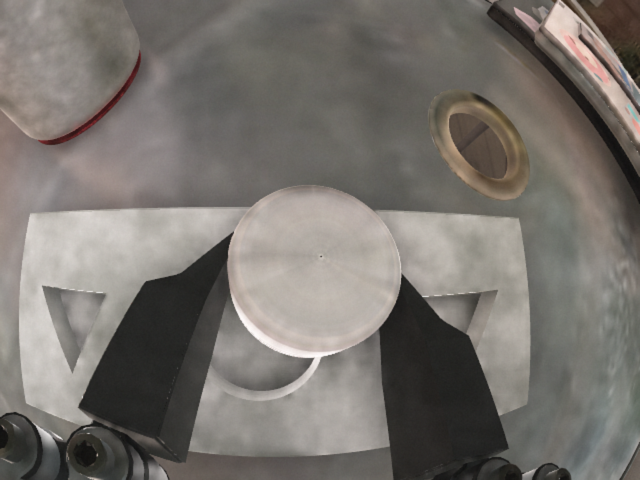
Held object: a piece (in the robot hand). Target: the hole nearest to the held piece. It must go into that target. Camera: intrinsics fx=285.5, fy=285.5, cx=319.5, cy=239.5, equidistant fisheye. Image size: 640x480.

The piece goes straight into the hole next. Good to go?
No. Swing the piece's tail end 5 degrees left and 12 degrees down in the image, pivoting on its leading end. Move the piece 15.3 mm left and 16.6 mm down in the image. Then push it straight in.
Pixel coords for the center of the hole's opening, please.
(255,335)
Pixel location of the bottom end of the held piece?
(307,281)
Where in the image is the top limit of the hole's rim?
(256,266)
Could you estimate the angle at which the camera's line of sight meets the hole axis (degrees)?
8 degrees
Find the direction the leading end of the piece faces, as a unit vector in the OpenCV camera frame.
[-0.21, 0.43, 0.88]
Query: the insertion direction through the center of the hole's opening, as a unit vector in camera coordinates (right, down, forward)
[-0.12, 0.23, 0.97]
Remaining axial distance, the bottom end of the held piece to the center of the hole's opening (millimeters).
Hard to tell when looking along the axis: about 3 to 14 mm. A side view would help.
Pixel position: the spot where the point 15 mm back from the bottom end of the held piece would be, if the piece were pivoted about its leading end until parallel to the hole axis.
(312,275)
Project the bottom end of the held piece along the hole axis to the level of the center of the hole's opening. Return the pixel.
(304,284)
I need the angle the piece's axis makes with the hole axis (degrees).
13 degrees
